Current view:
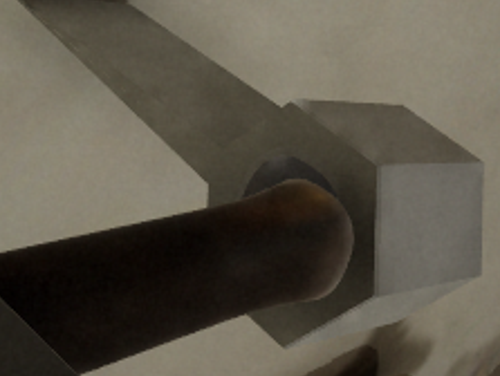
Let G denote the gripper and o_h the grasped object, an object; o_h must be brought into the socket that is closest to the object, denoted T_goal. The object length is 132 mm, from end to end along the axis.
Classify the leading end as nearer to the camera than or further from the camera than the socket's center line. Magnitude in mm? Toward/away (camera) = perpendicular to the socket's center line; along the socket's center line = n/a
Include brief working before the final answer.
Leading end at [310, 237], socket at [286, 223]
Gap along the axis ≈ 5.3 mm
Pushed straight in, it lands at [340, 233]
Its miss has a component of 52.9 px nearer to the camera
Scale that way ≈ 7.69 px/mm
Offset = 52.9 / 7.69 = 6.9 mm
Final answer: 6.9 mm nearer
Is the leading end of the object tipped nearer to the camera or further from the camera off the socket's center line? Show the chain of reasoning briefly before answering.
If it were straight, the object would be seen about 37° from end-on
It's seen about 35° from end-on
Its rear end leans 37 - 35 = 2° nearer to the camera, so its leading end points further from the camera
Final answer: Further
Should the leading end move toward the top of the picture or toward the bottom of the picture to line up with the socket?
Up
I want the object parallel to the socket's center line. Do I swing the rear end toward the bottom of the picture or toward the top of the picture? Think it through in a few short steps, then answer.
Leading end at [310, 237]
30 mm back along its center line: [89, 302]
If it were straight, that would be at [73, 264]
The difference has a component of 39.0 px toward the bottom of the picture
At about 13.39 px/mm, that's 39.0 / 13.39 = 2.9 mm
Its rear end leans asin(2.9 / 30) = 6° that way, so its leading end points toward the top of the picture
Final answer: Up
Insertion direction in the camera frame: [0.53, 0.08, 0.84]
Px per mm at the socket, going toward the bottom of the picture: 9.5
